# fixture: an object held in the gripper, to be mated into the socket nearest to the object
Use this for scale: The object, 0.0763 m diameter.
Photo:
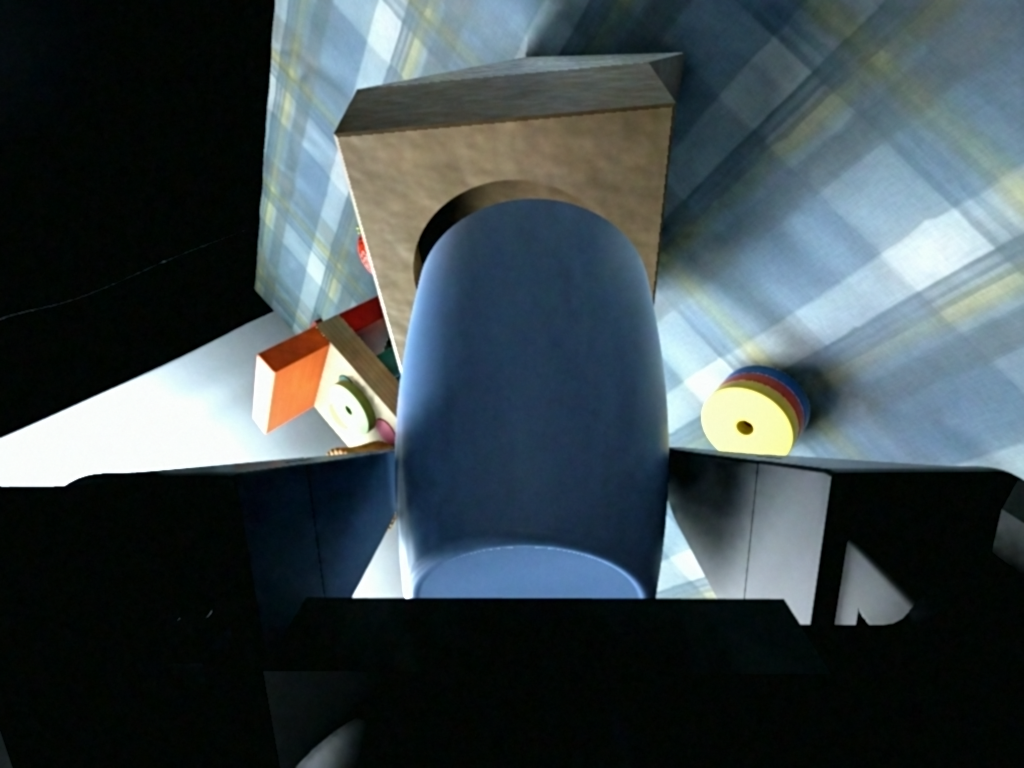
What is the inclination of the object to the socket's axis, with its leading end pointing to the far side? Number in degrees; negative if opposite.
-0.2

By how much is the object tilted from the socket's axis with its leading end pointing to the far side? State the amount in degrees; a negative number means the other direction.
-0.2

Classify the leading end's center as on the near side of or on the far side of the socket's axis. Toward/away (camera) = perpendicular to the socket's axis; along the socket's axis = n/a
Near side

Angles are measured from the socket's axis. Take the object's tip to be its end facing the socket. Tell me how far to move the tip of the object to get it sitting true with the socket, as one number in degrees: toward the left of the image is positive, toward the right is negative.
3.4°
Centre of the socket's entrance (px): (513, 276)
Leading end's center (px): (533, 304)
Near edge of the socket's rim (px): (506, 179)
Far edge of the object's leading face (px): (537, 386)
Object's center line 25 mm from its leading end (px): (532, 352)
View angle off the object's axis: 35.7°
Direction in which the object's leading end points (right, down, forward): [0.03, -0.69, 0.73]
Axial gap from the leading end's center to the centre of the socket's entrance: 32.4 mm
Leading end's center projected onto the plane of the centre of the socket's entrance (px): (528, 254)
